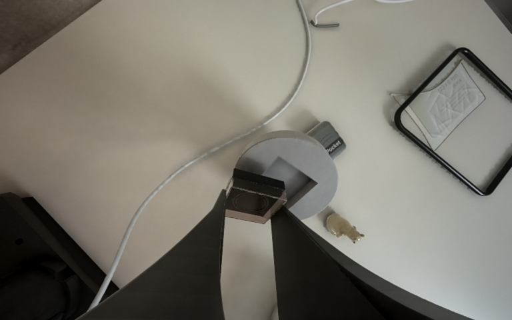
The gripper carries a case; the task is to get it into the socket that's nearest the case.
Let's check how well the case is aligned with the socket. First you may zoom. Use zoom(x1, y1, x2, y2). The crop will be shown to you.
zoom(110, 50, 350, 290)
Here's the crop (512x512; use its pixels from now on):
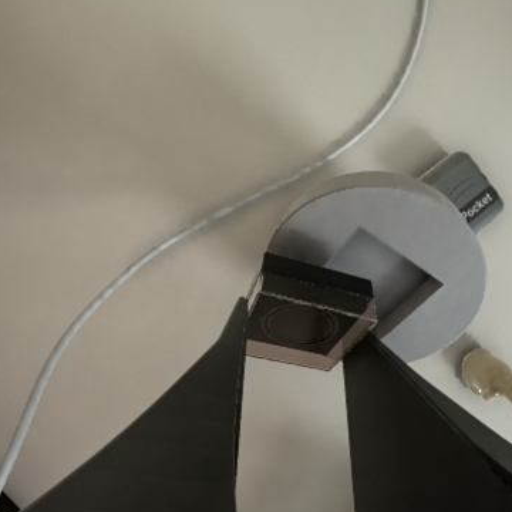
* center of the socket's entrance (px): (368, 290)
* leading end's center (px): (301, 297)
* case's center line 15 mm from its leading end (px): (299, 331)
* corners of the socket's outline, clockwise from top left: (359, 225), (445, 284), (376, 343), (299, 294)
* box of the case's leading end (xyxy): [238, 249, 372, 333]
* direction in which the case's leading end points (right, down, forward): [0.02, -0.68, 0.74]
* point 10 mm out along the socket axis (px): (369, 305)
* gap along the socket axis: 11.2 mm
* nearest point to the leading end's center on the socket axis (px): (369, 307)
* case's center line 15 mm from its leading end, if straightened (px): (294, 323)
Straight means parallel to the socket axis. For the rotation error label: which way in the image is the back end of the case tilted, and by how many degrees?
Right, 8°
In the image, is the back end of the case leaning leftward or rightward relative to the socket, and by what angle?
Rightward, 8°
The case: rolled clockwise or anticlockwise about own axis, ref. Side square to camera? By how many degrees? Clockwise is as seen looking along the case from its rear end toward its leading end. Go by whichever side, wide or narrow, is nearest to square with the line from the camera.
clockwise, 18°
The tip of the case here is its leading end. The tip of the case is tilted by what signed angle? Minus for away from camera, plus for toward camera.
+15°
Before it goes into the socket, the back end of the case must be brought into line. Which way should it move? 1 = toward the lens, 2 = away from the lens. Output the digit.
1
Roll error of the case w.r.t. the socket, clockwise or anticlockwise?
anticlockwise
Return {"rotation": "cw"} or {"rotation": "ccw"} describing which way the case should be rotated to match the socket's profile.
{"rotation": "cw"}
